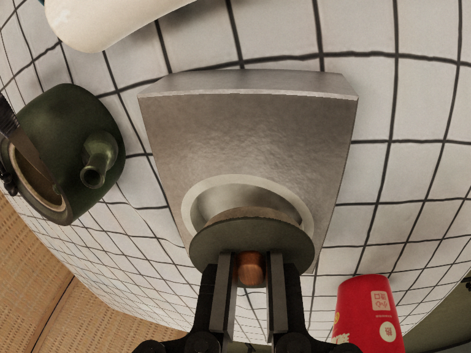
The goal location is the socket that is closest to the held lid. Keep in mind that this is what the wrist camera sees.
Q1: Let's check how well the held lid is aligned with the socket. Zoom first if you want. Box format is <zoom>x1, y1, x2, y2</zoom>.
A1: <zoom>150, 70, 410, 330</zoom>
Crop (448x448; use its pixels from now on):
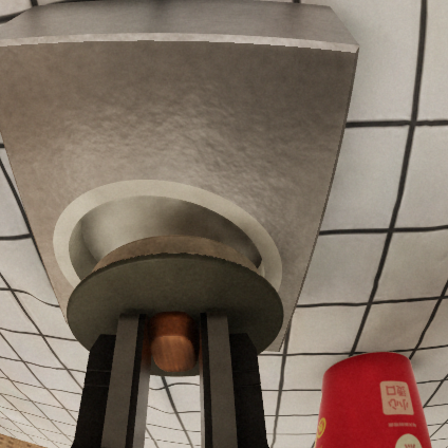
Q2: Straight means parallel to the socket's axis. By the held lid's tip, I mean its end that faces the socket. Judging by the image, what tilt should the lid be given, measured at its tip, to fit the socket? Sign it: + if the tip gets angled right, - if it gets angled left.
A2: 8°
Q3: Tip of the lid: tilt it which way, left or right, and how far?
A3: 8° to the right
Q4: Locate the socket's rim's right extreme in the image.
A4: [260, 292]
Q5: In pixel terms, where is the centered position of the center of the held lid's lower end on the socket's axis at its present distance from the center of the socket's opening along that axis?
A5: [158, 292]
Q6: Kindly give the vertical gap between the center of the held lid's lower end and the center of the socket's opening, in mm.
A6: 7.6
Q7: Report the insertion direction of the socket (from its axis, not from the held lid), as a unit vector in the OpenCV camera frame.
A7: [0.21, -0.61, 0.76]
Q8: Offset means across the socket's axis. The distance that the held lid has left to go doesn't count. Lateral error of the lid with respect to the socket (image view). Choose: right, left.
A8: Right
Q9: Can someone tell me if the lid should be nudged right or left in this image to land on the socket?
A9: It should be nudged left.
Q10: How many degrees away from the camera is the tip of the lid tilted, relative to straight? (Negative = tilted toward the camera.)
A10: 2°
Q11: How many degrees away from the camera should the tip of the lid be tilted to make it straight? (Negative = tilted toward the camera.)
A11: -2°
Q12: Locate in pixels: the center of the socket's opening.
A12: [163, 272]
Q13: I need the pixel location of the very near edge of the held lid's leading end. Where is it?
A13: [190, 233]
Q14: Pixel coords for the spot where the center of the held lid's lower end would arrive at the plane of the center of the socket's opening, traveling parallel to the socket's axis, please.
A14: [179, 275]
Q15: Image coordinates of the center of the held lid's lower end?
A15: [175, 294]
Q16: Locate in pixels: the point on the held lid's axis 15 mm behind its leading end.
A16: [174, 337]
